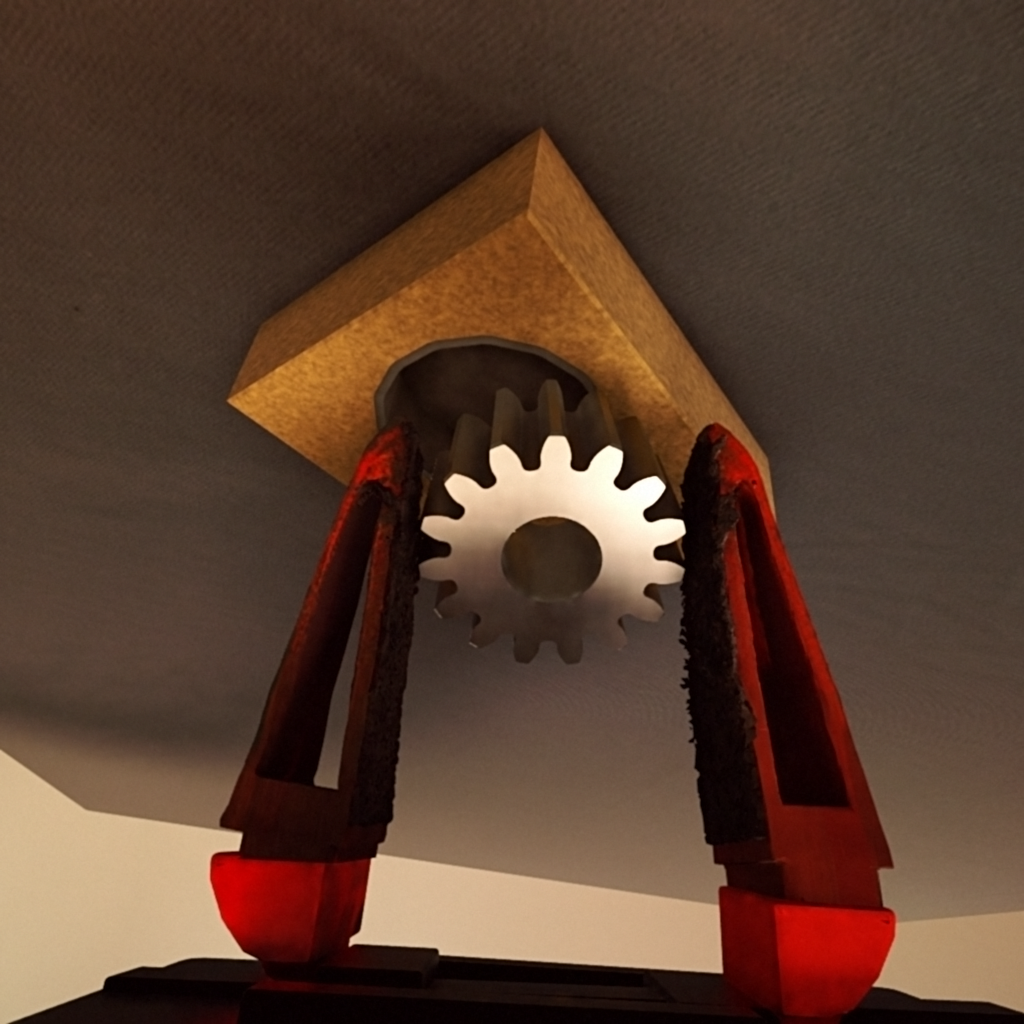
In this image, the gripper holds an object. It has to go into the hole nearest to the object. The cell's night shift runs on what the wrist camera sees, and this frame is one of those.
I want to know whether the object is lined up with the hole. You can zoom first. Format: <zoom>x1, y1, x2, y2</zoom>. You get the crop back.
<zoom>240, 180, 810, 750</zoom>
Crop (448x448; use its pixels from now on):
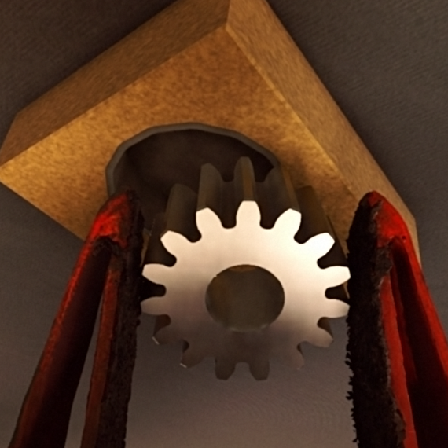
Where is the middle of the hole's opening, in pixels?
[198, 195]
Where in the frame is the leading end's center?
[241, 242]
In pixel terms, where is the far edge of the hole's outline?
[194, 246]
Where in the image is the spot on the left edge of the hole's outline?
[112, 184]
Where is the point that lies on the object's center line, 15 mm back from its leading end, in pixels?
[243, 274]
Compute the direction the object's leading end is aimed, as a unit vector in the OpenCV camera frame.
[0.02, -0.47, 0.88]
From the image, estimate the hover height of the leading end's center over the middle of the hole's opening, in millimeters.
13.2 mm
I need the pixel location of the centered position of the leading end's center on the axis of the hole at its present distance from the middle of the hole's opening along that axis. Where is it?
[191, 237]
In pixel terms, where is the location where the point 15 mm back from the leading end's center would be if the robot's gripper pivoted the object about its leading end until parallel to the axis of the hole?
[236, 296]
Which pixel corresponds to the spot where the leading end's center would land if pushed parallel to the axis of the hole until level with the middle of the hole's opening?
[245, 200]
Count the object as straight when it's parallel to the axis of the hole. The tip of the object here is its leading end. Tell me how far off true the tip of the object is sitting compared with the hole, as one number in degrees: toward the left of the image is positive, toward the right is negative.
3°
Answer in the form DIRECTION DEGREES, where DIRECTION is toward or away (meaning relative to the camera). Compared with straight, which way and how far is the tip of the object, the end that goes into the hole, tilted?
away 27
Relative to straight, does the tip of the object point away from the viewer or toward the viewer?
away
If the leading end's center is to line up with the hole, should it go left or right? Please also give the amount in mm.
left, 11.8 mm
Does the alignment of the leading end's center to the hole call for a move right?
no
